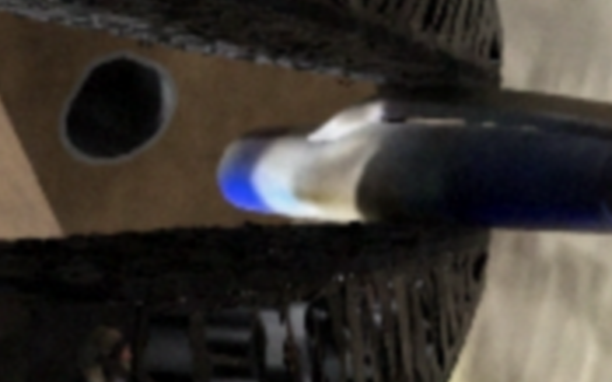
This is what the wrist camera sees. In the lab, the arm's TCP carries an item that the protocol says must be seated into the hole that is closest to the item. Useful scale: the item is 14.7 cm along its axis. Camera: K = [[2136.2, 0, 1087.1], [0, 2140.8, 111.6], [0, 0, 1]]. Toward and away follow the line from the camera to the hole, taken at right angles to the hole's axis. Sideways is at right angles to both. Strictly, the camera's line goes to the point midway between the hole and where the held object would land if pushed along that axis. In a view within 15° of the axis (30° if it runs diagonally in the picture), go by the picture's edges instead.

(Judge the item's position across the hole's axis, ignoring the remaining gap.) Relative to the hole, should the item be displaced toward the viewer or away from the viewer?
Toward the viewer
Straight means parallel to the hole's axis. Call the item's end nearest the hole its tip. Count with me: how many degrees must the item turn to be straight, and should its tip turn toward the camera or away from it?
10.5 degrees, toward the camera.
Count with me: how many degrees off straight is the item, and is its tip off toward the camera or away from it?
10.5 degrees, away from the camera.
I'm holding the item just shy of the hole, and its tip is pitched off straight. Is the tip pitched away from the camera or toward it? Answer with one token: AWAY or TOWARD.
AWAY
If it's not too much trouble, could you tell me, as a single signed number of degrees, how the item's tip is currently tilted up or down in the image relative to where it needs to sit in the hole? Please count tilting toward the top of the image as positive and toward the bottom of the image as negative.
-12.6°
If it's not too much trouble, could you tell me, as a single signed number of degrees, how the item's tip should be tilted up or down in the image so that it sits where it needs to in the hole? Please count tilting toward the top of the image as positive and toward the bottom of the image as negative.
+12.6°
